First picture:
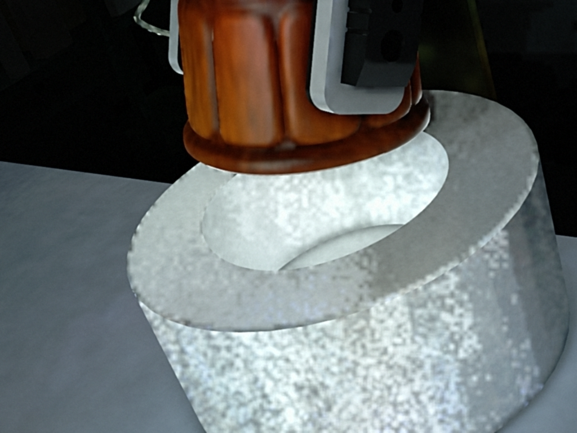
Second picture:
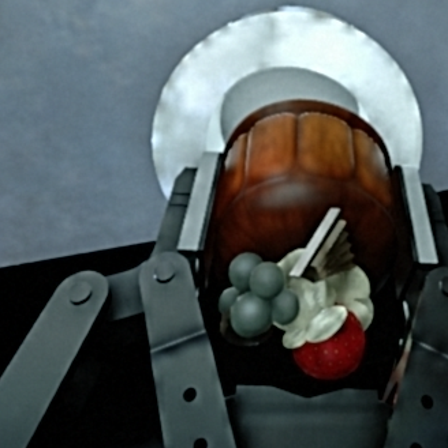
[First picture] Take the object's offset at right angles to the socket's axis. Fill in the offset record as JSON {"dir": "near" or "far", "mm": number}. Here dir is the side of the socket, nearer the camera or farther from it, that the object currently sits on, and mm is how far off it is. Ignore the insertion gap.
{"dir": "far", "mm": 8.3}

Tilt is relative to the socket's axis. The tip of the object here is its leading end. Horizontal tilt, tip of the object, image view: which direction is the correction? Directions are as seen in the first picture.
Right

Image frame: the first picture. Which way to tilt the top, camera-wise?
Toward the camera.

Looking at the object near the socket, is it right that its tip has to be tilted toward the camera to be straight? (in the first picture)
No

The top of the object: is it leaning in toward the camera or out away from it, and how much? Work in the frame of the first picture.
Out away from the camera, 5 degrees
